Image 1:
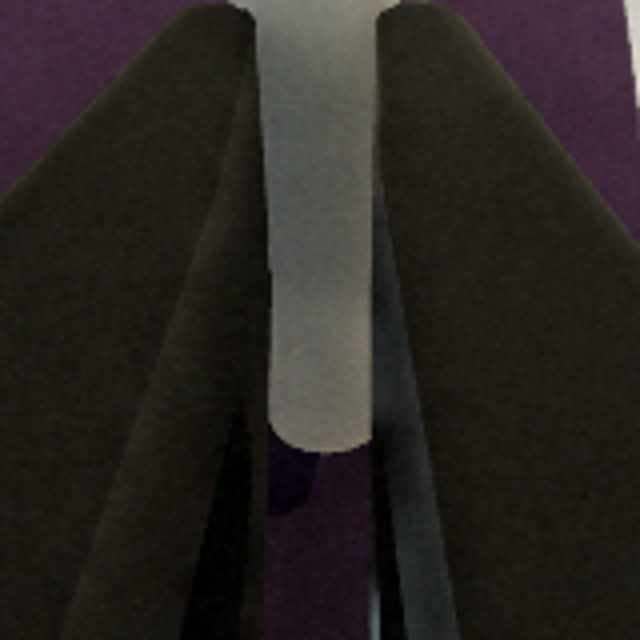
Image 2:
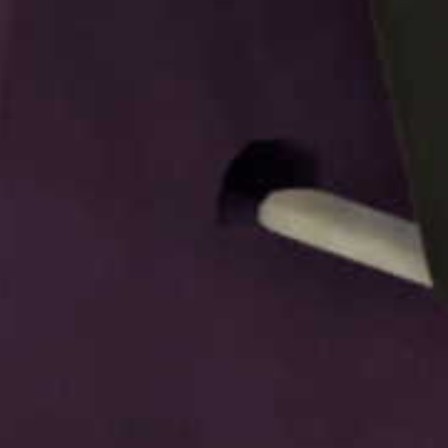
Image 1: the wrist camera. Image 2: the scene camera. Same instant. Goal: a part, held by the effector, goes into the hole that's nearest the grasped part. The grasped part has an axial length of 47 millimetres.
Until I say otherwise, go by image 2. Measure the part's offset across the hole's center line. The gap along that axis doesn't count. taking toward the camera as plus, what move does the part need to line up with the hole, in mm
-4.3 mm
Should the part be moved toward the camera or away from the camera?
away from the camera
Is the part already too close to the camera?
Yes
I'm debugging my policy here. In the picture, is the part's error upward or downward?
Downward
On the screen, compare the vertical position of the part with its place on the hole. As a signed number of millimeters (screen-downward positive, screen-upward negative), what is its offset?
+1.1 mm
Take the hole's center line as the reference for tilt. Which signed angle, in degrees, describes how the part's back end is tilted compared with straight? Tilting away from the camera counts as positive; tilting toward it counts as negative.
+8.7°
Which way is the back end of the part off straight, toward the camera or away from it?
Away from the camera, by 8.7°.
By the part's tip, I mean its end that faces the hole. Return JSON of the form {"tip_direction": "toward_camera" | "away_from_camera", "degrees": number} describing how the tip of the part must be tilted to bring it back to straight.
{"tip_direction": "away_from_camera", "degrees": 8.7}
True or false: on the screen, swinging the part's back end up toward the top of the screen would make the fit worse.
False
